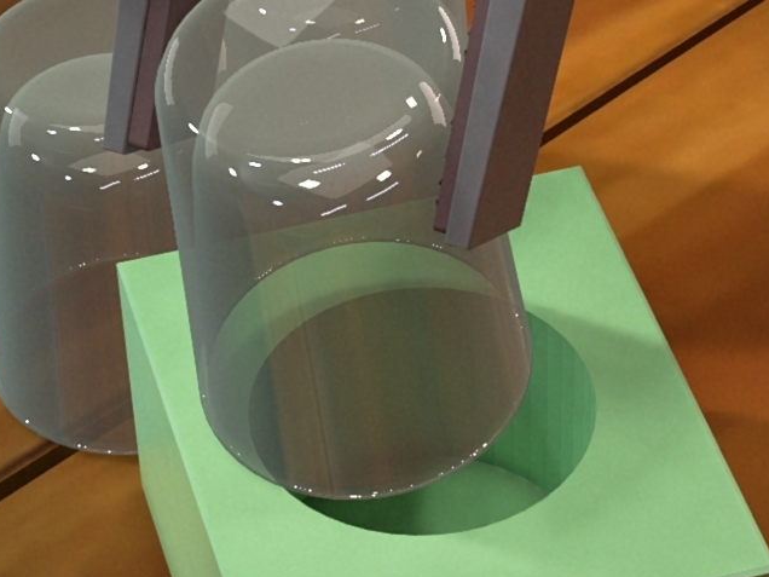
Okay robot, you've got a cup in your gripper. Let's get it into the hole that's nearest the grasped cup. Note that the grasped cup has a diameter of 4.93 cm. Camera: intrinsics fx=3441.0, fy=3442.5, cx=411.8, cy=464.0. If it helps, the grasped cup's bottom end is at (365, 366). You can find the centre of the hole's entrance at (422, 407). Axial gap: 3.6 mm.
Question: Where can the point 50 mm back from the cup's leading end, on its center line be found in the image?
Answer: (323, 140)
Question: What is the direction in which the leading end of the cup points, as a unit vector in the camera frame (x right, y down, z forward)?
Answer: [0.10, 0.59, 0.80]
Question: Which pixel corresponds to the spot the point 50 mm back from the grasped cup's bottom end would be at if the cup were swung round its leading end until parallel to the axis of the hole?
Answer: (353, 105)
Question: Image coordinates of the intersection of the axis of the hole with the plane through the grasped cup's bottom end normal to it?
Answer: (421, 389)
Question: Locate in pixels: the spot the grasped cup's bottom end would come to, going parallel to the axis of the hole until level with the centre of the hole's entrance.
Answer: (366, 383)
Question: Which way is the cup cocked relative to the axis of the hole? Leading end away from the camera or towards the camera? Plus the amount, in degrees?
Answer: away, 7 degrees
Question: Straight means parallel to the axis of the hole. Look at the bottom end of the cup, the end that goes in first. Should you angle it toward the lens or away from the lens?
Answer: toward
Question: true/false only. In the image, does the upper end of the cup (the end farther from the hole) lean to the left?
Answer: true
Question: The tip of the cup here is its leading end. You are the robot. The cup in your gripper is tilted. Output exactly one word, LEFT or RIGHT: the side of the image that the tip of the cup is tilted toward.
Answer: RIGHT
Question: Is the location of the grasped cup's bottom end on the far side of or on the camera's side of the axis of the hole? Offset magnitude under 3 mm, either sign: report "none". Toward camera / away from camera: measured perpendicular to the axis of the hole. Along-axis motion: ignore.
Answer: far side
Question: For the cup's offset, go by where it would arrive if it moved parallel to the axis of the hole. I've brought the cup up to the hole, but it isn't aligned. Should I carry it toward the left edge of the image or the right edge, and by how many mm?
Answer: The right edge, 8.1 mm
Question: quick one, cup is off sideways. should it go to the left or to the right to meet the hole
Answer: to the right
